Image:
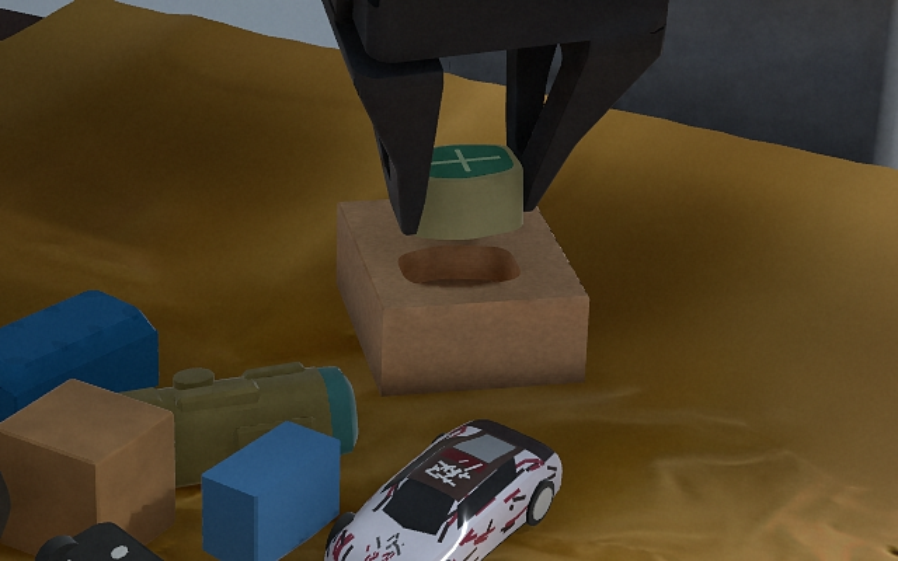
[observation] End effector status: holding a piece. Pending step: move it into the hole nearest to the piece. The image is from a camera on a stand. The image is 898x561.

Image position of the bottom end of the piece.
[461, 219]

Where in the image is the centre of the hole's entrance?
[458, 265]

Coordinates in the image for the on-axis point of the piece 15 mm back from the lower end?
[461, 165]

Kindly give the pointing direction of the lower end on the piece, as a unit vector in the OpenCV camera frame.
[0.01, 0.90, 0.44]

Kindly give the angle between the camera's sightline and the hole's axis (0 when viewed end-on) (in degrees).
64 degrees

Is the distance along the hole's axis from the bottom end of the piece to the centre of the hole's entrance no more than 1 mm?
No

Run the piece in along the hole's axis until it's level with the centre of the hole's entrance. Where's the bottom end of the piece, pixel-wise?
[459, 272]

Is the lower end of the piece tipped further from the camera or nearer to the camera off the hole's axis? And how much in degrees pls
0 degrees

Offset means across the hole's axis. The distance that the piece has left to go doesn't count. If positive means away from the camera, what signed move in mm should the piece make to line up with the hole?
+3.8 mm

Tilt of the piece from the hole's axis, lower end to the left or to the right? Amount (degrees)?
Right, 2 degrees
